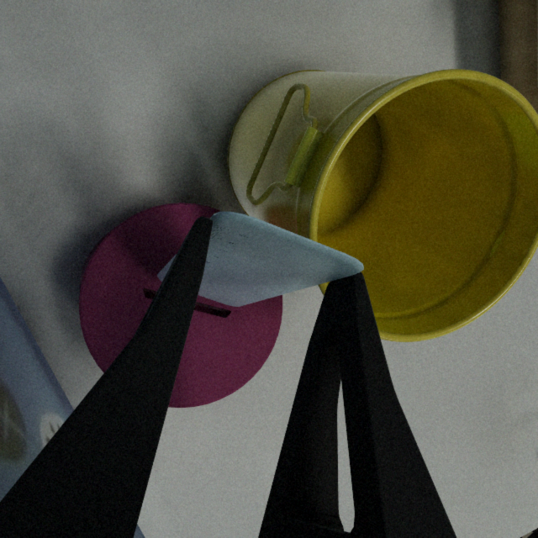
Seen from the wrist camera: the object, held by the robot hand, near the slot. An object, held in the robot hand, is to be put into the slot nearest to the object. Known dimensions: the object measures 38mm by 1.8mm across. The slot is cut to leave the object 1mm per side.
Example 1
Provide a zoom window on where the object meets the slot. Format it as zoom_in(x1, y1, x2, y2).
zoom_in(70, 130, 350, 410)
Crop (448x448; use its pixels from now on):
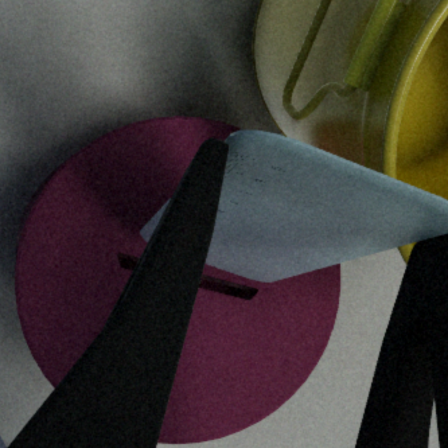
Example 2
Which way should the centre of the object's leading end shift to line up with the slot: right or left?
Left
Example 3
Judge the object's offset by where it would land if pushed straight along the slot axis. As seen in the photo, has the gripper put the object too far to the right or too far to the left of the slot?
It has put it too far to the right.
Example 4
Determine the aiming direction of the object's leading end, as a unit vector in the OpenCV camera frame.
[-0.32, 0.14, 0.94]
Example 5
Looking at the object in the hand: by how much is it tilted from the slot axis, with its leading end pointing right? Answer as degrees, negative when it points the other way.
1
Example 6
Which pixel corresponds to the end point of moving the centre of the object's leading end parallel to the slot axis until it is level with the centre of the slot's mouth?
[198, 261]
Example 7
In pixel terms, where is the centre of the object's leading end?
[203, 260]
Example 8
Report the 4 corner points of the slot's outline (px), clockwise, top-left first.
[118, 252], [257, 288], [254, 302], [114, 265]
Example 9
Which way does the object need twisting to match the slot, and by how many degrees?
Counterclockwise, 4°
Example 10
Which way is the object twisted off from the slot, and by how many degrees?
Clockwise, 4°
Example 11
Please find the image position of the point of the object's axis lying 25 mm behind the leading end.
[223, 250]
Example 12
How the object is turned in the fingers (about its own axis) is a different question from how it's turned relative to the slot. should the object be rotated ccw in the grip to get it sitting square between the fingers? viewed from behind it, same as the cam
yes
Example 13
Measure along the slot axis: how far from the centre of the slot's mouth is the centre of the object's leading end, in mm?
Can't tell exactly from nearly end-on: probably 0 to 22 mm. A look from the side would settle it.
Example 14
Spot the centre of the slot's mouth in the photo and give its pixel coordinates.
[188, 277]
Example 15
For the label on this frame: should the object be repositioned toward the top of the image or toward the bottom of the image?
Bottom
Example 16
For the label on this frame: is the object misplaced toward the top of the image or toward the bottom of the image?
Top
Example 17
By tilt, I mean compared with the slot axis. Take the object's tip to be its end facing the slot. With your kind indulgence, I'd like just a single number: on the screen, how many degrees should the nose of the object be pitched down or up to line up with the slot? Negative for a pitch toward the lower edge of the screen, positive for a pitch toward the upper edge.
+4°
